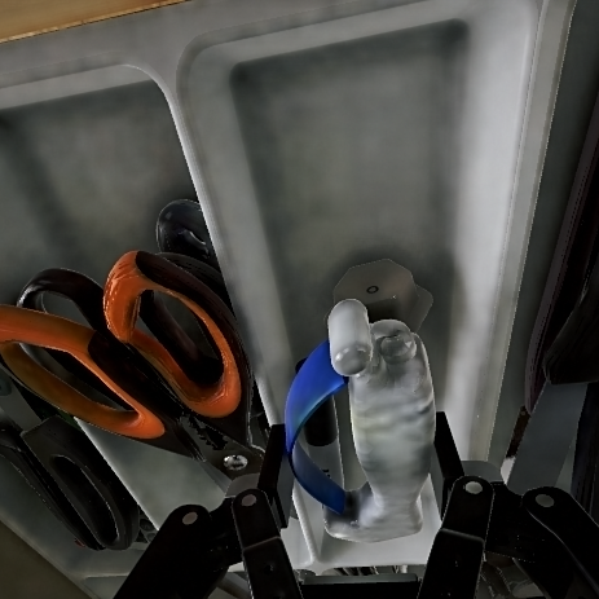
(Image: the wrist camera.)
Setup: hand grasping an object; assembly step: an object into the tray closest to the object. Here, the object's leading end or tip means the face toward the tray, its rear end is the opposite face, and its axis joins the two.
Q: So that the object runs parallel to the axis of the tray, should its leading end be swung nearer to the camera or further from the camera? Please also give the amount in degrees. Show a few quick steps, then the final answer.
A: If it were straight, the object would be seen about 45° from end-on
It's seen about 54° from end-on
Its rear end leans 54 - 45 = 9° further from the camera, so its leading end points nearer to the camera
So: further, 9°

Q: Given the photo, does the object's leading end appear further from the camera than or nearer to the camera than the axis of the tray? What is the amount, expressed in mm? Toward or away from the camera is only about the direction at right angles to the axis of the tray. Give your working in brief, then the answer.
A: Leading end at (357,432), tray at (374,418)
Gap along the axis ≈ 12.5 mm
Pushed straight in, it lands at (356,412)
Its miss has a component of 7.0 px nearer to the camera
Scale that way ≈ 1.61 px/mm
Offset = 7.0 / 1.61 = 4.3 mm
So: nearer, 4.3 mm
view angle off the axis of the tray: 43°
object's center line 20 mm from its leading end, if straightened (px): (358,468)
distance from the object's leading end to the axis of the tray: 9.4 mm
